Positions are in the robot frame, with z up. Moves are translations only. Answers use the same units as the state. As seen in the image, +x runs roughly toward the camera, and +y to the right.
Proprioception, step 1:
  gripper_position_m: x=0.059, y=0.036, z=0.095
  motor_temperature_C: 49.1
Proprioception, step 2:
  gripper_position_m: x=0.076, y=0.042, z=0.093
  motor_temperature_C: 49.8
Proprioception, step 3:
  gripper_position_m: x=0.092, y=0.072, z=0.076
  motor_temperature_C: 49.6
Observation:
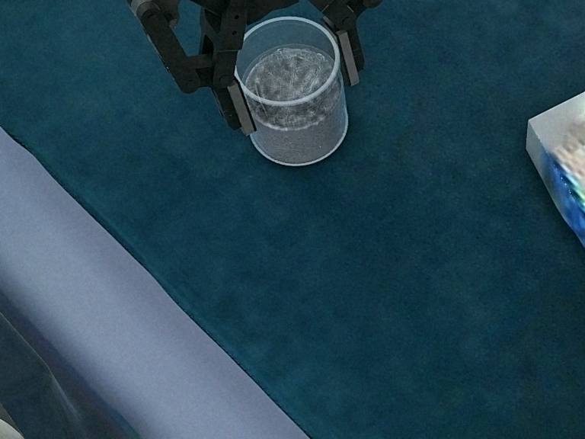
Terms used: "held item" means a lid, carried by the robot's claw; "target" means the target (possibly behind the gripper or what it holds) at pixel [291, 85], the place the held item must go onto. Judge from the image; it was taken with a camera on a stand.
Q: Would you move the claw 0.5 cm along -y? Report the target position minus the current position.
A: x=0.000, y=-0.005, z=0.000
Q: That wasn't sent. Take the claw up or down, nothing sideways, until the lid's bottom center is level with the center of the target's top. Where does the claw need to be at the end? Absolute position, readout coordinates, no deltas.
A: x=0.092, y=0.072, z=0.061
